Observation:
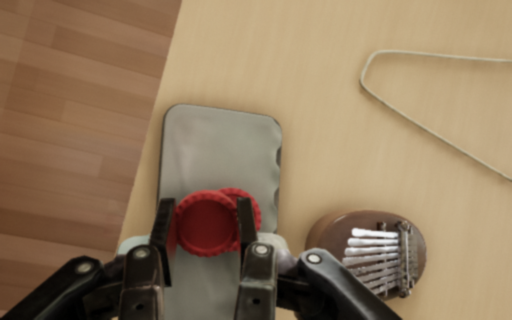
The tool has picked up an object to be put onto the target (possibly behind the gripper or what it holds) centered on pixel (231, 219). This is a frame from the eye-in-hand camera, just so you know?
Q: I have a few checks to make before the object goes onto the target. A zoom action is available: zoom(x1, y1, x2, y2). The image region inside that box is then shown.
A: zoom(90, 120, 290, 320)
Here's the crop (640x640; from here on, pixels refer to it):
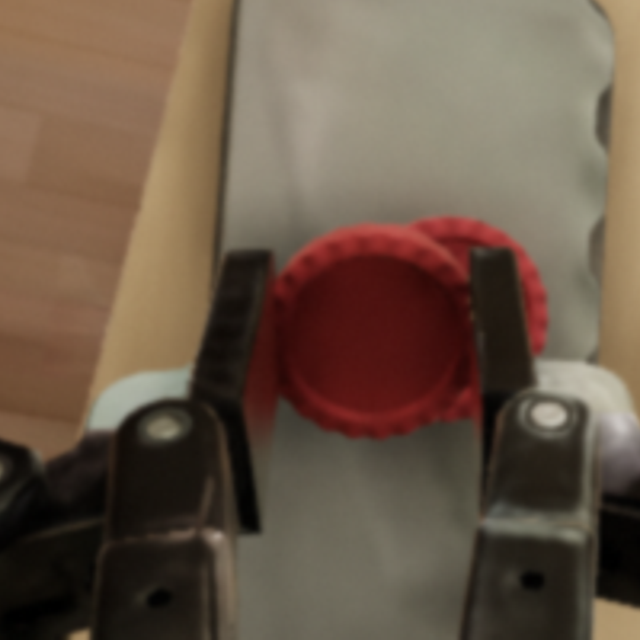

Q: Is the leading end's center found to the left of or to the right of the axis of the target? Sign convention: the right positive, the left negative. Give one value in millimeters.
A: -13.1

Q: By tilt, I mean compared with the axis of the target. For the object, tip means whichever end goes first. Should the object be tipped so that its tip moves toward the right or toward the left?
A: Its tip should move toward the left.

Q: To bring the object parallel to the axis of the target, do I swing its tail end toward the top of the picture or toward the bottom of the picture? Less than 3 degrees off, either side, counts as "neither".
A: Up

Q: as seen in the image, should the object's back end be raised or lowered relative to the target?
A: it should be raised.
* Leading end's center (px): (374, 323)
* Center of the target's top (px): (451, 319)
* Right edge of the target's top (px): (550, 316)
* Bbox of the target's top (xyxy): [349, 217, 549, 422]
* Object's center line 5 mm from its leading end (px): (372, 336)
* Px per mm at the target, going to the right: 6.3
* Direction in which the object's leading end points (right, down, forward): [-0.08, -0.23, 0.97]
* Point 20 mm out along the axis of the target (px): (482, 334)

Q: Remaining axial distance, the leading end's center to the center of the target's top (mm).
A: Unclear when looking along the axis: about 0 to 8 mm. A look from the side would help.
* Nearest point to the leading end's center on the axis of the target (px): (459, 323)
